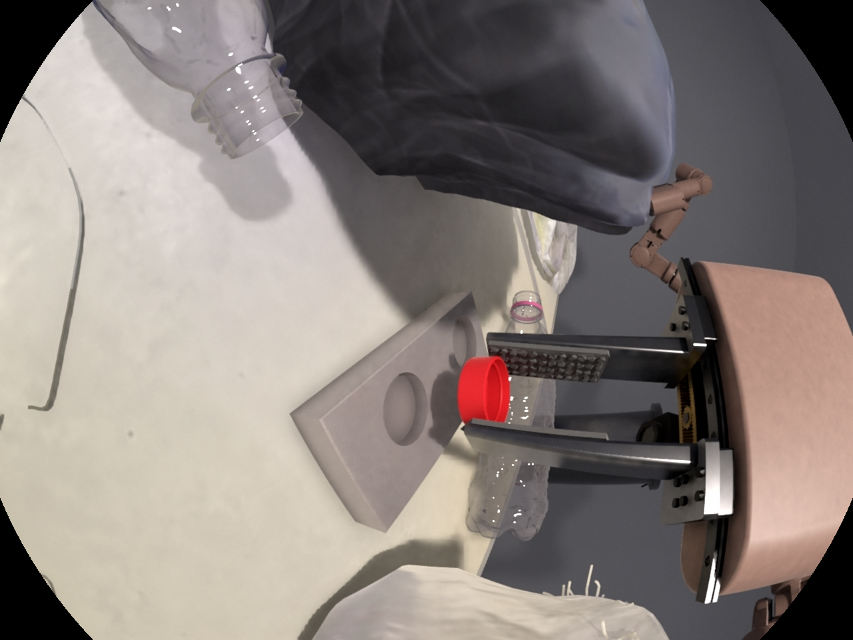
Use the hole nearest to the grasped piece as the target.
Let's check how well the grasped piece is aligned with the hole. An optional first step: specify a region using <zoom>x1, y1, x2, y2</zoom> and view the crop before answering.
<zoom>340, 300, 550, 510</zoom>
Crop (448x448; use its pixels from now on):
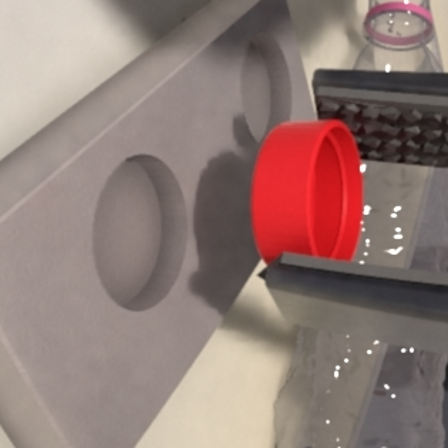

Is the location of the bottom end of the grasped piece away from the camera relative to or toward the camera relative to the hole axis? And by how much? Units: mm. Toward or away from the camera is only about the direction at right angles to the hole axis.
Away, 13.8 mm
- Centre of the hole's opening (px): (144, 233)
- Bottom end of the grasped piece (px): (284, 199)
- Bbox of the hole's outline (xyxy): [92, 154, 187, 310]
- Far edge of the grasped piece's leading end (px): (313, 201)
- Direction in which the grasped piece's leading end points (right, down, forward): [-0.84, 0.09, 0.54]
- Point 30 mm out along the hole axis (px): (284, 239)
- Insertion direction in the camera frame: [-0.84, 0.11, 0.54]
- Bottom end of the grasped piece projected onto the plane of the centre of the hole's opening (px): (184, 198)
